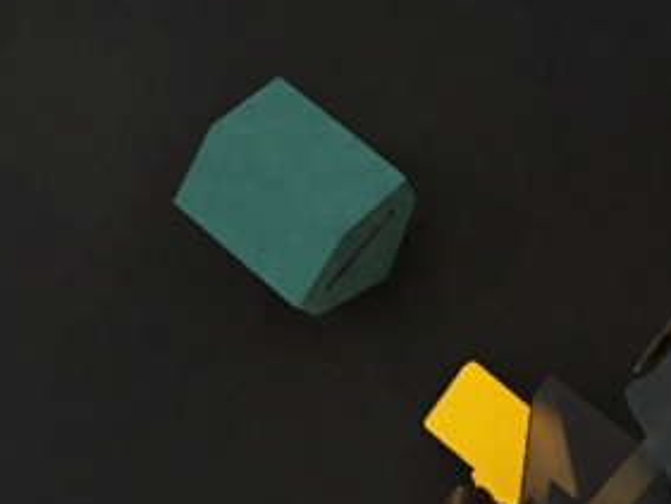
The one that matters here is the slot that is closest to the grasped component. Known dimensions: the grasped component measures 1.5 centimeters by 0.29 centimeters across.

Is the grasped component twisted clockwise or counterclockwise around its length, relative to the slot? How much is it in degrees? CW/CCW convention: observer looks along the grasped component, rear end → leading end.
31.6° counterclockwise
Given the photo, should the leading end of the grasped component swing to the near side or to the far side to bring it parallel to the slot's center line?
Near side
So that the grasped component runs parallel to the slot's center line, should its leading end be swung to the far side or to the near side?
Near side
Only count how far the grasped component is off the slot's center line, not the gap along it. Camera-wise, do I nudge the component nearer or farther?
nearer
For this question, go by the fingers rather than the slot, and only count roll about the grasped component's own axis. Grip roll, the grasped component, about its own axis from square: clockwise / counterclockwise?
Counterclockwise
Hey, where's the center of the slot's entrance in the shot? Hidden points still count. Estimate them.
[359, 250]
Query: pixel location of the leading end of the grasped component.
[445, 393]
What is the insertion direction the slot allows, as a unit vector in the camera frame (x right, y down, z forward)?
[-0.76, -0.64, 0.09]
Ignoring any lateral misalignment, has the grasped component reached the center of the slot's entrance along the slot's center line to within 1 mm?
No
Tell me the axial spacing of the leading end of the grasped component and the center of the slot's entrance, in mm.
26.3
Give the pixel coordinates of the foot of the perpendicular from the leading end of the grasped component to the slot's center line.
[479, 351]
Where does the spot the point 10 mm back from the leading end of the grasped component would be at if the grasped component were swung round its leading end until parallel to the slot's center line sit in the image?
[491, 432]
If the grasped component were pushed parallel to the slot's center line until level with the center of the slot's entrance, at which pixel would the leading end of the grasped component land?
[328, 293]
